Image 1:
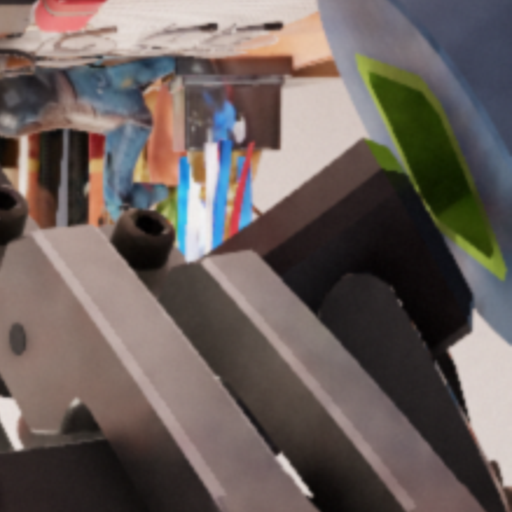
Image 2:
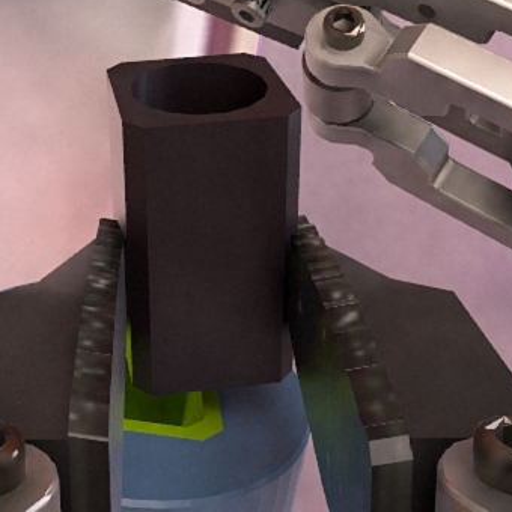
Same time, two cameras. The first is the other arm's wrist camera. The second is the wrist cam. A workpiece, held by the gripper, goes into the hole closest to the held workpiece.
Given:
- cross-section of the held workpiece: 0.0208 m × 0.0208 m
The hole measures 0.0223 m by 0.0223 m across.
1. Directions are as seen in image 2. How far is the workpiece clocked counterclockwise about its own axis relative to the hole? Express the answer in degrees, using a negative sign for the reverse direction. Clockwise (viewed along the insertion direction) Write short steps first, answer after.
Across its leading end, its midline runs from x=129, y=357 to x=271, y=342
Matched to the hole, that would run from x=128, y=351 to x=273, y=349
So it's rolled about 8° counterclockwise
=> 8
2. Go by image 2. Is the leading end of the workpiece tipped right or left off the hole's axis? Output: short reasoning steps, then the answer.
Leading end at x=200, y=350
30 mm back along its center line: x=199, y=152
If it were straight, that would be at x=238, y=144
The difference has a component of 38.5 px left
At about 7.97 px/mm, that's 38.5 / 7.97 = 4.8 mm
Its tail end leans asin(4.8 / 30) = 9° that way, so its leading end points right
=> Right
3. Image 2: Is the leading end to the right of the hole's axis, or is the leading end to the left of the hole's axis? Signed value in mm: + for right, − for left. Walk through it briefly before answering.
Leading end at x=200, y=350, hole at x=120, y=369
Gap along the axis ≈ 5.4 mm
Pushed straight in, it lands at x=194, y=384
Its miss has a component of 74.9 px right
Scale that way ≈ 7.27 px/mm
Offset = 74.9 / 7.27 = 10.3 mm
=> 10.3
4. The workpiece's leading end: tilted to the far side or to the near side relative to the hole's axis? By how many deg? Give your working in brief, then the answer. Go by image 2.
If it were straight, the workpiece would be seen about 60° from end-on
It's seen about 53° from end-on
Its tail end leans 60 - 53 = 7° to the near side, so its leading end points to the far side
=> Far side, 7°
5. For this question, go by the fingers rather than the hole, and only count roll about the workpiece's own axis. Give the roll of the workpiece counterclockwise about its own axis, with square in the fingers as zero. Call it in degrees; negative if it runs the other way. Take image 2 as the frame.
8
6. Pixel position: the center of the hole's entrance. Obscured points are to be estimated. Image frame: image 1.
x=430, y=160
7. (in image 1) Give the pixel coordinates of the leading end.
x=431, y=218
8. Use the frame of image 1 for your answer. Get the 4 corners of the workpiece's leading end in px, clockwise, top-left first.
x=376, y=128, x=401, y=164, x=454, y=261, x=488, y=322
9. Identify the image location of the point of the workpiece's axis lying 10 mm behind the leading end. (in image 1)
x=359, y=272
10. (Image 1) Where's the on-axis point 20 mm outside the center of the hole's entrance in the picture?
x=297, y=255
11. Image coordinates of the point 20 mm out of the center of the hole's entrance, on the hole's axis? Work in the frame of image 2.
x=141, y=238
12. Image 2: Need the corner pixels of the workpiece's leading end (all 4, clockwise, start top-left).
x=120, y=314, x=253, y=301, x=291, y=390, x=139, y=406
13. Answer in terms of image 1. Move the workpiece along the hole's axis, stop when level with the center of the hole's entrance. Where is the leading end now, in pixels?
x=468, y=190
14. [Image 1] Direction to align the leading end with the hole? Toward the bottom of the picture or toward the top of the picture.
Up
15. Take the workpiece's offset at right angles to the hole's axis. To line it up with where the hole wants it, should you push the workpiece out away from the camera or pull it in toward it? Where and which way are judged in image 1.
Push out
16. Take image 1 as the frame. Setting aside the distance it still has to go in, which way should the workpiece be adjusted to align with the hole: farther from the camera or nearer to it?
Farther
